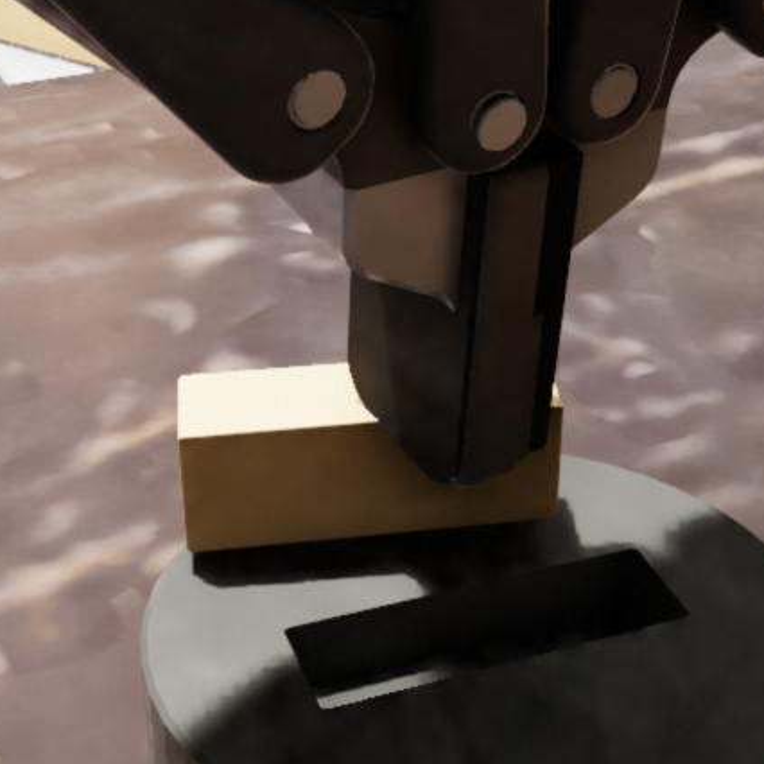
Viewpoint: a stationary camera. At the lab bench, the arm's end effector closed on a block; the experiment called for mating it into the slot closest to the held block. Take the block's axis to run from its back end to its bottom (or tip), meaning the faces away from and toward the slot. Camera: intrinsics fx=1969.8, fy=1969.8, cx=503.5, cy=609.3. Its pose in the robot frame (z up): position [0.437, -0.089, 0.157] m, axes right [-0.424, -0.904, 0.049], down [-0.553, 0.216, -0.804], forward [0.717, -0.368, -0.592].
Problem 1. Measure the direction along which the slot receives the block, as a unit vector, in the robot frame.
[0.00, 0.00, -1.00]
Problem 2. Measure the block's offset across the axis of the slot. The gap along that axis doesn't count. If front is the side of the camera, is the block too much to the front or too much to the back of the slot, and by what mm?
Too much to the back, 17.6 mm.
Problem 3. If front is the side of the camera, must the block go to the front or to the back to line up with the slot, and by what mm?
To the front, 17.6 mm.
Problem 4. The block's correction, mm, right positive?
13.4 mm
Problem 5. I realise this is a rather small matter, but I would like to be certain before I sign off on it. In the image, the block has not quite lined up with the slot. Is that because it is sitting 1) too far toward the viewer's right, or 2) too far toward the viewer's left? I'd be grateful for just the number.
2
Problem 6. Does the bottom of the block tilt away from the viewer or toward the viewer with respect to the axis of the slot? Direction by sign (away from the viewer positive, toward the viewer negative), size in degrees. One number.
1
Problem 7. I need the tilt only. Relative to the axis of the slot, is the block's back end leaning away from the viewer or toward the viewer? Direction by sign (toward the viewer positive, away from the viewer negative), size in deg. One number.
1
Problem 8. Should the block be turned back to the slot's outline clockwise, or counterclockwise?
counterclockwise
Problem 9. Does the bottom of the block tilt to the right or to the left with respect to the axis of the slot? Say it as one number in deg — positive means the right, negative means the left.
1
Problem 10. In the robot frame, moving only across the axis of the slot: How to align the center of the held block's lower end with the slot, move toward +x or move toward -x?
-x
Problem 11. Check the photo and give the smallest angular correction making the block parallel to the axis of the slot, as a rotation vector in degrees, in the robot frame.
[1, 0, 0]
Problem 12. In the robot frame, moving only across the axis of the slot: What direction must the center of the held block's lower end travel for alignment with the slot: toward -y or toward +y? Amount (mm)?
-y, 5.0 mm
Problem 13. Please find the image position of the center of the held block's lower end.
(369, 504)
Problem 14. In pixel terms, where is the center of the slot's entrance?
(488, 623)
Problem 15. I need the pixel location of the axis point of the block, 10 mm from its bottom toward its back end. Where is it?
(368, 428)
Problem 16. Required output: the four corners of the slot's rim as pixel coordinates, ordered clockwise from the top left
(274, 631), (635, 547), (697, 616), (322, 710)
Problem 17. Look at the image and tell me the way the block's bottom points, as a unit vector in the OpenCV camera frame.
[-0.03, 0.80, 0.60]
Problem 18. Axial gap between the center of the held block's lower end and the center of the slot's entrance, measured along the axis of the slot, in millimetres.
3.1 mm
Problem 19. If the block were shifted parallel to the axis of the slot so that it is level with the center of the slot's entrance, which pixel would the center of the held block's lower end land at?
(369, 527)
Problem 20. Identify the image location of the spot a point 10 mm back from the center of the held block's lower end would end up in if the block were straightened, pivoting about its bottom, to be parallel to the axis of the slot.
(370, 427)
